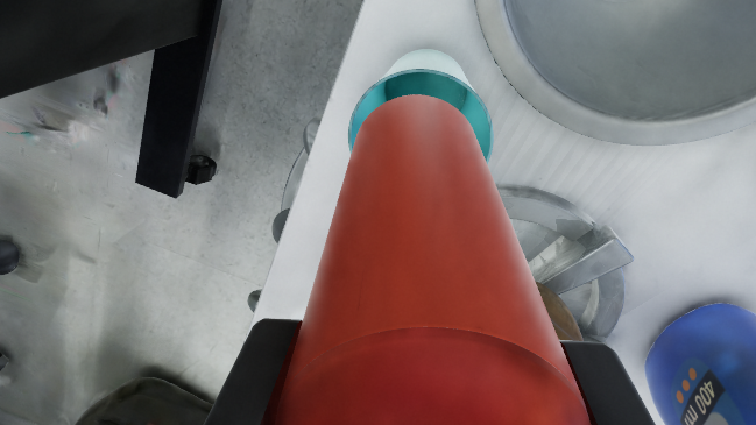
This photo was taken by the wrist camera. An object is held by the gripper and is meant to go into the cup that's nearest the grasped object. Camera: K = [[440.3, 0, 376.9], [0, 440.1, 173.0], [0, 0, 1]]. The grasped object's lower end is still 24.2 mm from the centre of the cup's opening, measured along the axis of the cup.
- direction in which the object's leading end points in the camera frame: [0.06, -0.44, 0.90]
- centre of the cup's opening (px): (419, 141)
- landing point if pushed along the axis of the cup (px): (418, 124)
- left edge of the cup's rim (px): (350, 133)

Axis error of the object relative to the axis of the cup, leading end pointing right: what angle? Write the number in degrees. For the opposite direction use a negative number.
-4.1

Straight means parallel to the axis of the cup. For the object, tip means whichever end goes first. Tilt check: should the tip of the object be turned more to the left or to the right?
right

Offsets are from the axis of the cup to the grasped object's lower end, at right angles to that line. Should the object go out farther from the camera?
Yes

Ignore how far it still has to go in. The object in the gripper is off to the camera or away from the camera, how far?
To the camera, 6.1 mm.
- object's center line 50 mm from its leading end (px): (420, 261)
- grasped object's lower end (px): (414, 152)
